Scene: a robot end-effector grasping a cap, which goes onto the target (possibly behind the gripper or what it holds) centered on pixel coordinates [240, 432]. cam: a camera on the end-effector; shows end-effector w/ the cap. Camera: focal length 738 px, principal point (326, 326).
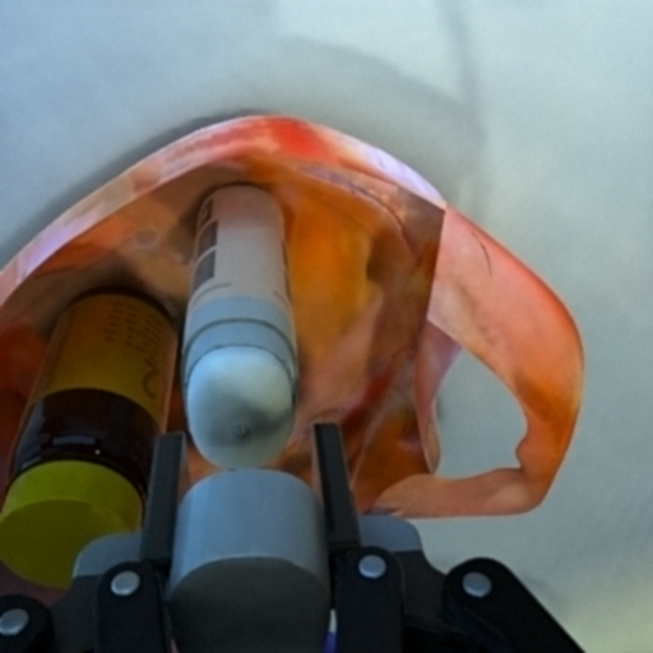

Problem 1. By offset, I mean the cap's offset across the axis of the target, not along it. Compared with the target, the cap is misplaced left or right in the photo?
Right
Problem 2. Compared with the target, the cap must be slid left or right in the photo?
Left
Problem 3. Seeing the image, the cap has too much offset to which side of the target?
The right
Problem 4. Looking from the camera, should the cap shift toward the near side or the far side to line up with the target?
Near side
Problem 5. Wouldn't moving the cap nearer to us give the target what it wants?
Yes
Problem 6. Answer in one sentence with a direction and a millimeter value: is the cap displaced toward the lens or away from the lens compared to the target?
It is displaced 1.7 mm away from the lens.
